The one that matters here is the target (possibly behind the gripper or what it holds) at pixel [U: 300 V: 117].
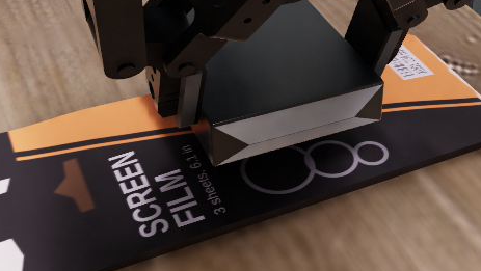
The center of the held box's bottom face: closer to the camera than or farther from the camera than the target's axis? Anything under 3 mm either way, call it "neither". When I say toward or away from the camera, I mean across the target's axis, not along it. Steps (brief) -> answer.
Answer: Leading end at x=258, y=81, target at x=300, y=117
Gap along the axis ≈ 18.8 mm
Pushed straight on, it lands at x=259, y=118
Its miss has a component of 0.0 px closer to the camera
Scale that way ≈ 1.39 px/mm
Offset = 0.0 / 1.39 = 0.0 mm
Answer: neither
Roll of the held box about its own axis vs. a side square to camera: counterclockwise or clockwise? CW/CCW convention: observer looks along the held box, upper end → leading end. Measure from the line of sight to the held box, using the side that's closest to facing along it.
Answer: Counterclockwise
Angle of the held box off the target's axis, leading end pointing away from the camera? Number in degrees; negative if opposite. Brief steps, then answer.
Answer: If it were straight, the held box would be seen about 56° from end-on
It's seen about 56° from end-on
Its upper end leans 56 - 56 = 0°
Answer: 0
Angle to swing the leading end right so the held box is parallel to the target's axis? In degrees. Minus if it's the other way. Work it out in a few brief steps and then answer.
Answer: Leading end at x=258, y=81
10 mm back along its center line: x=258, y=61
If it were straight, that would be at x=257, y=61
The difference has a component of 0.3 px right
At about 2.54 px/mm, that's 0.3 / 2.54 = 0.1 mm
Its upper end leans asin(0.1 / 10) = 1° that way, so its leading end points left
Answer: 1
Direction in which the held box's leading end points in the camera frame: [-0.11, 0.82, 0.57]
